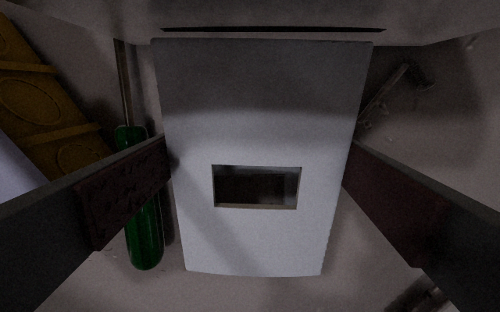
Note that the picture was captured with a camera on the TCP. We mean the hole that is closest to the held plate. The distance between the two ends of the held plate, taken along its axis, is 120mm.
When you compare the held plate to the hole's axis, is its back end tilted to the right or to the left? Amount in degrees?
left, 1°
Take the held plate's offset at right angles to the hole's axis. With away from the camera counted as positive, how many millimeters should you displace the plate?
2.4 mm
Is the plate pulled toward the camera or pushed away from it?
pulled
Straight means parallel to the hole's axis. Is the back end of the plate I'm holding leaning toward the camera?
No.
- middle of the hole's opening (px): (271, 29)
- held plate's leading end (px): (260, 39)
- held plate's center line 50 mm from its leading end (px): (256, 166)
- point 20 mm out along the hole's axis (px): (269, 88)
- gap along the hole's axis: 3.7 mm
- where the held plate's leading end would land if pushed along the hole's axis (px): (261, 27)
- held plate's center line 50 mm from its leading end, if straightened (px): (257, 168)
